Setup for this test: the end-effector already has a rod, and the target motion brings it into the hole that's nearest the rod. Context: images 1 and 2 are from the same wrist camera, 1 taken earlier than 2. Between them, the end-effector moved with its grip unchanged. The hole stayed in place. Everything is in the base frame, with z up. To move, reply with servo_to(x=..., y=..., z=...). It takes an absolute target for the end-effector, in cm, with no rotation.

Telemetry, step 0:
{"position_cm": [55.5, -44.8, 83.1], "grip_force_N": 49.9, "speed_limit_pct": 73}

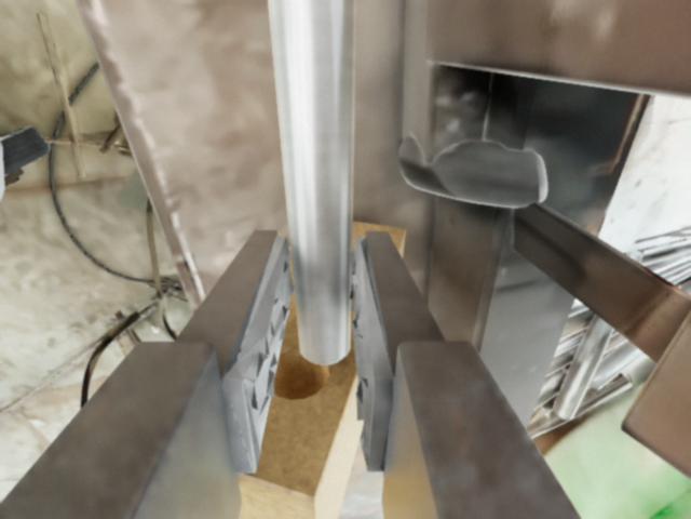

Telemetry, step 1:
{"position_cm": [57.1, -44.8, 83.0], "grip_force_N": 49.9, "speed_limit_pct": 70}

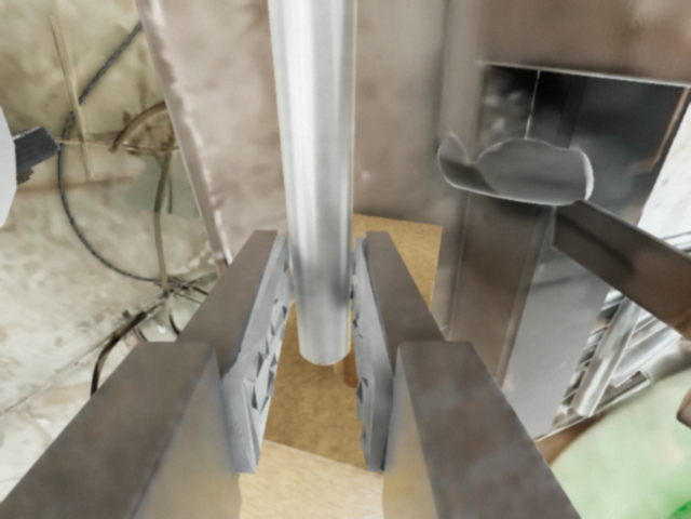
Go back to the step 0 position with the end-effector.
servo_to(x=55.5, y=-44.8, z=83.1)

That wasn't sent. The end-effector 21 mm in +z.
servo_to(x=57.1, y=-44.8, z=85.1)
